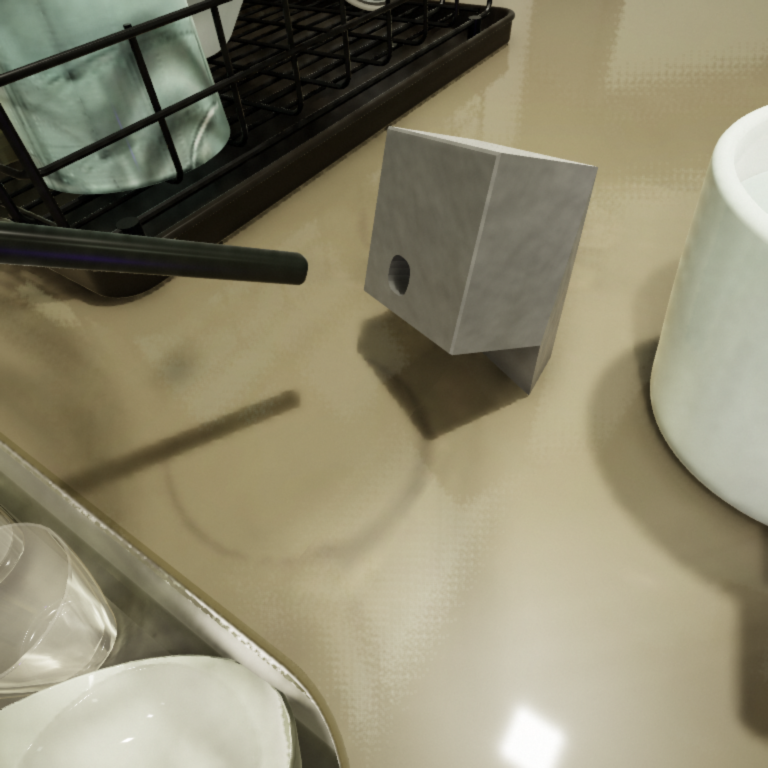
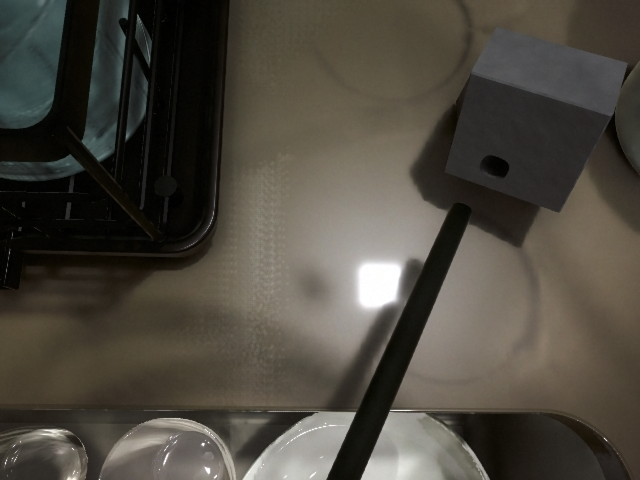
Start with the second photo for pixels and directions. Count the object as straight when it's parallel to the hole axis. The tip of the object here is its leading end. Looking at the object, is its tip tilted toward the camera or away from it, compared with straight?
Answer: away
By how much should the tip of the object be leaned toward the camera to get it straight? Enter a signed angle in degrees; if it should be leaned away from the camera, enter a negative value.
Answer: 6°
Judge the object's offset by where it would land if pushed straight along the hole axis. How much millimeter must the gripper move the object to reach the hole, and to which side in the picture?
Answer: 4 mm to the right
